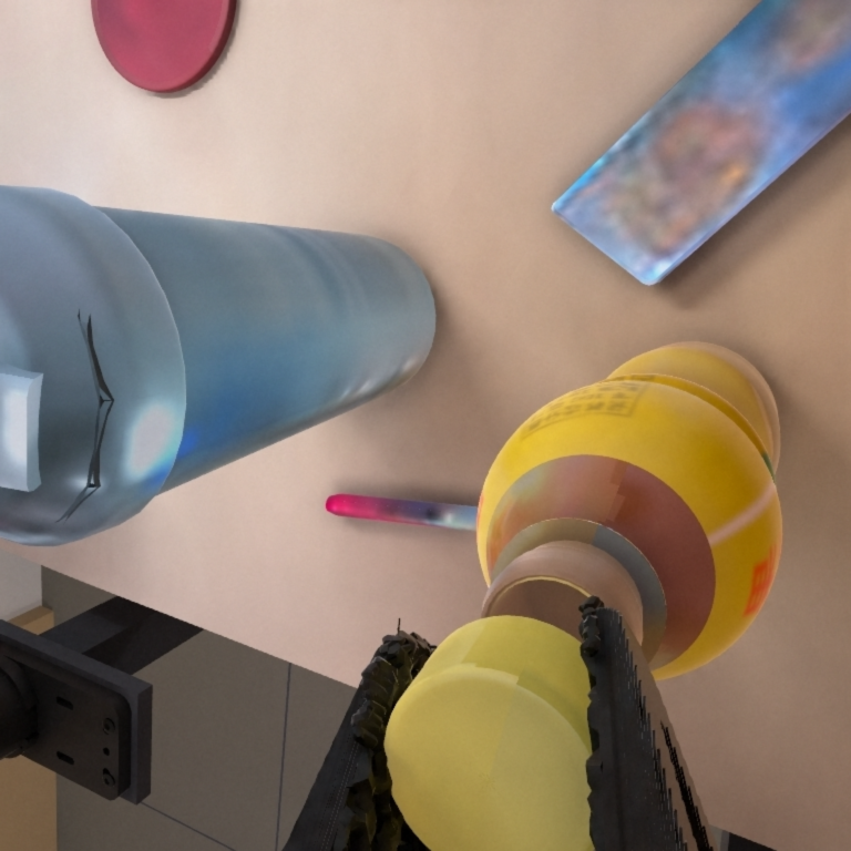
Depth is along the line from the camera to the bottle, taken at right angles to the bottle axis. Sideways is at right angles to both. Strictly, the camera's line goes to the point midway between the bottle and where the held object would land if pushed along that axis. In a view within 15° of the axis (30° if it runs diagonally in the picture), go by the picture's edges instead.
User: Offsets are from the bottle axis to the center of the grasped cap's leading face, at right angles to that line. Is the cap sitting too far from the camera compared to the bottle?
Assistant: Yes
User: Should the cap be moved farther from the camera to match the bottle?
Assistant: No
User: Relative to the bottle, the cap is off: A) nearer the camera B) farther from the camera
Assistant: B
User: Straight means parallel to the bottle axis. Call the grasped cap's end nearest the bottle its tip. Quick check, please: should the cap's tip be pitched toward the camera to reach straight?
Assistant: Yes
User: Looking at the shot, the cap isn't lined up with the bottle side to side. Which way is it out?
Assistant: Right
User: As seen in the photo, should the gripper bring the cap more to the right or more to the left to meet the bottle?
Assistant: It should bring it more to the left.
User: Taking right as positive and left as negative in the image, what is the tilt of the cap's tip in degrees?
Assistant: -2°
